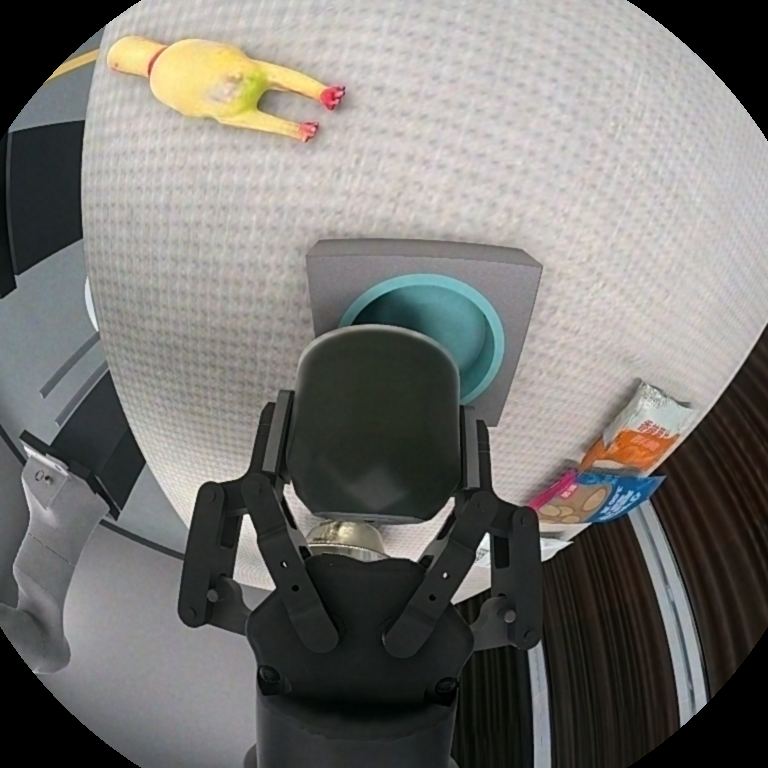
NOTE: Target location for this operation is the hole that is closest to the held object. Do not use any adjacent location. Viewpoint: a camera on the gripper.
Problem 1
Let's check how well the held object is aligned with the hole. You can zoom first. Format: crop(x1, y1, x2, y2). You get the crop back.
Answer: crop(170, 210, 540, 580)
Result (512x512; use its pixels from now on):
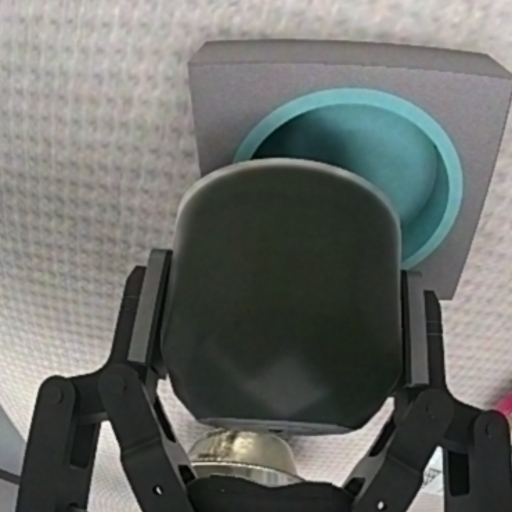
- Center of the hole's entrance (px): (346, 202)
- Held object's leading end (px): (287, 231)
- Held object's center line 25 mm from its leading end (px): (283, 299)
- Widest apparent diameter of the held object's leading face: 222 px
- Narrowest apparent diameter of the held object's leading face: 120 px
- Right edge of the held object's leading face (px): (398, 231)
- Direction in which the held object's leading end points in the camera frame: [0.04, -0.86, 0.50]
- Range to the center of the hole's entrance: 16.0 cm
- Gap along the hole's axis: 14.7 mm
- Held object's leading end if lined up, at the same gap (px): (349, 227)
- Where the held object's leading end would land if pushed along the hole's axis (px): (288, 207)
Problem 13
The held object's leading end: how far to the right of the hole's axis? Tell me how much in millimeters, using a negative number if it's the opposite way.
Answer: -21.1
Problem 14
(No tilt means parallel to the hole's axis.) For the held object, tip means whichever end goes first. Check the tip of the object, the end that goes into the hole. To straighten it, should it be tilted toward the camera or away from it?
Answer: Away from it
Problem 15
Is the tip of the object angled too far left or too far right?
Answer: Too far right
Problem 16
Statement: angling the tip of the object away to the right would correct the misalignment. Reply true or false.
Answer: false
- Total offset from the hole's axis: 21.2 mm
